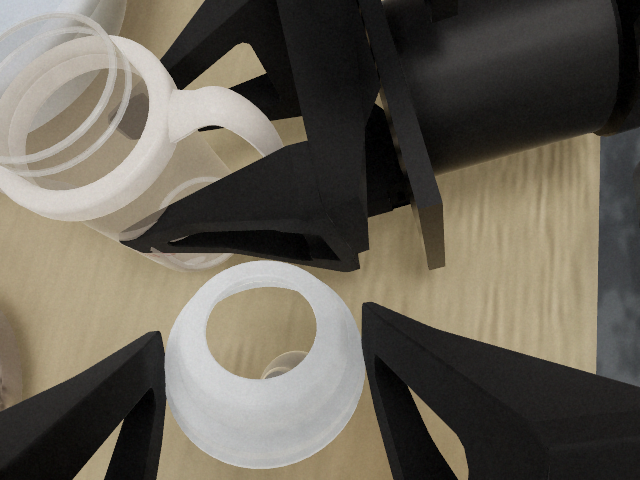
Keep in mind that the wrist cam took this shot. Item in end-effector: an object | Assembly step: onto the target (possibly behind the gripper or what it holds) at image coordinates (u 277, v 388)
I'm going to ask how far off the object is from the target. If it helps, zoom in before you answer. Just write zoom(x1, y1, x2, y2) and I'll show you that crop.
zoom(140, 190, 430, 480)
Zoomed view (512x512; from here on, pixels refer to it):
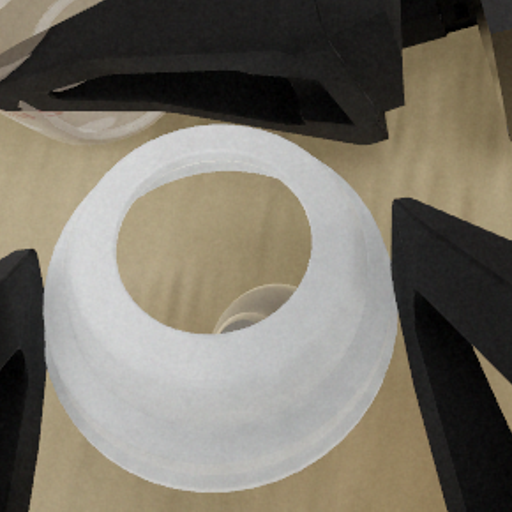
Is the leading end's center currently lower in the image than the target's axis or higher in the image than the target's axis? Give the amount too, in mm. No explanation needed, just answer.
Higher, 6 mm
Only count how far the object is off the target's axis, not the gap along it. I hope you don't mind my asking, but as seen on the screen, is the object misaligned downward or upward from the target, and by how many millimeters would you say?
Upward, 6 mm
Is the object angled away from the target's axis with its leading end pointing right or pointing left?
Left
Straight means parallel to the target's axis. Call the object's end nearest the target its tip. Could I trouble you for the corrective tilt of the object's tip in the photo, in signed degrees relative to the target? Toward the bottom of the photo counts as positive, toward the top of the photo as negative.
-17°
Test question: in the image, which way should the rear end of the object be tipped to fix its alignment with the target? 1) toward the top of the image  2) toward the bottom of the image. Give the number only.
2
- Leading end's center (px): (223, 306)
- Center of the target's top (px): (241, 350)
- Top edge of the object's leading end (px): (230, 156)
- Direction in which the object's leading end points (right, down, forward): [-0.04, 0.57, 0.82]
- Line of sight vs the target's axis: 15 deg
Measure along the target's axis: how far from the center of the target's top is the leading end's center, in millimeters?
Can't tell exactly from nearly end-on: about 7 to 23 mm. A look from the side would settle it.
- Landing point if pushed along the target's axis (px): (245, 311)
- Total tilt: 21 deg
